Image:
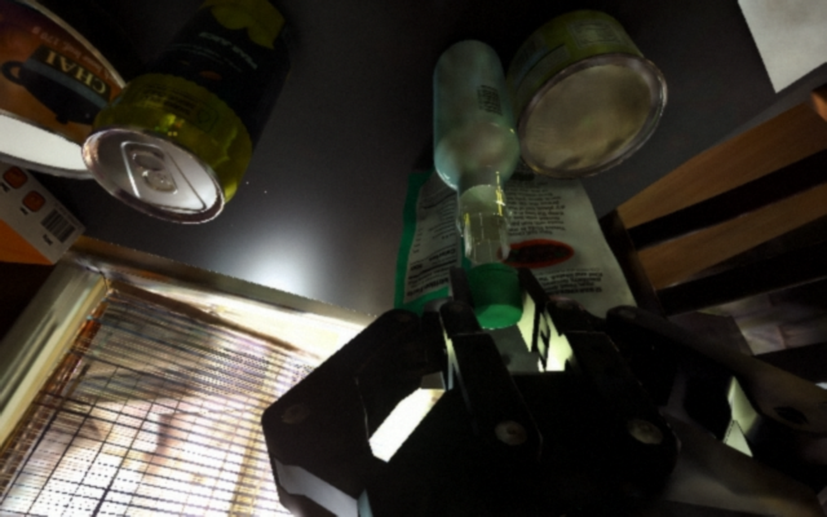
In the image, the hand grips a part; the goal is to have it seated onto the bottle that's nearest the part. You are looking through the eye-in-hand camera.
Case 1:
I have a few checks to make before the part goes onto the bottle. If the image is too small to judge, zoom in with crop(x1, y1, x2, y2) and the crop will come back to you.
crop(410, 210, 550, 350)
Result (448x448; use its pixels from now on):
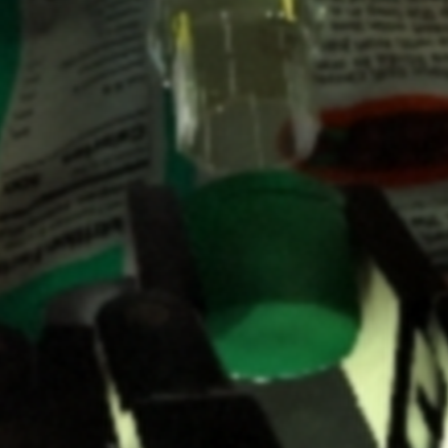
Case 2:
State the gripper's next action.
Shift the part 6.9 mm towards the camera. Then slide it straight on.
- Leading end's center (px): [258, 218]
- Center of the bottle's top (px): [248, 138]
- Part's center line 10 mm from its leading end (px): [265, 279]
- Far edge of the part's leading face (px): [263, 261]
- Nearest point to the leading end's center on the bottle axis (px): [255, 191]
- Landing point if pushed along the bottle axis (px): [252, 166]
